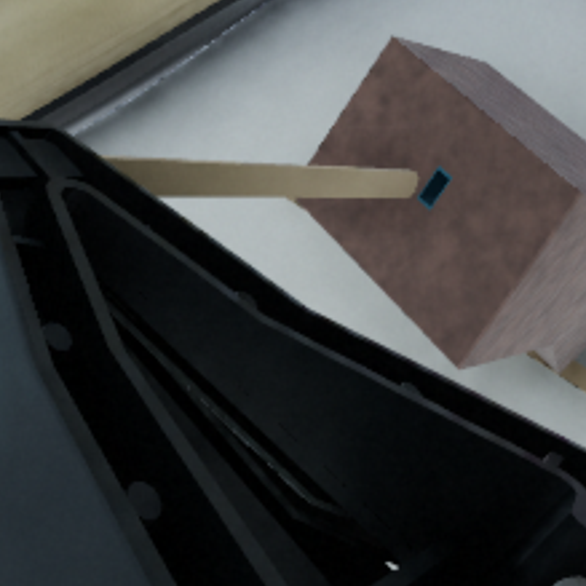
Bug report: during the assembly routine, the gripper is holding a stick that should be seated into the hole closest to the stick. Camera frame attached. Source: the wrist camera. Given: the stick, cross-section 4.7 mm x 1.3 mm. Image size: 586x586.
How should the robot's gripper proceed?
Turn the stick 20° clockwise, as seen from its rear end. Then slide it straight in.
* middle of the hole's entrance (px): (434, 188)
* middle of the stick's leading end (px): (413, 184)
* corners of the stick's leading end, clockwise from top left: (414, 170), (420, 172), (413, 197), (407, 195)
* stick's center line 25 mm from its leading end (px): (338, 182)
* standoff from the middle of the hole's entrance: 8.7 mm
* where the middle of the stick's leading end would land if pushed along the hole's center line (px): (436, 185)
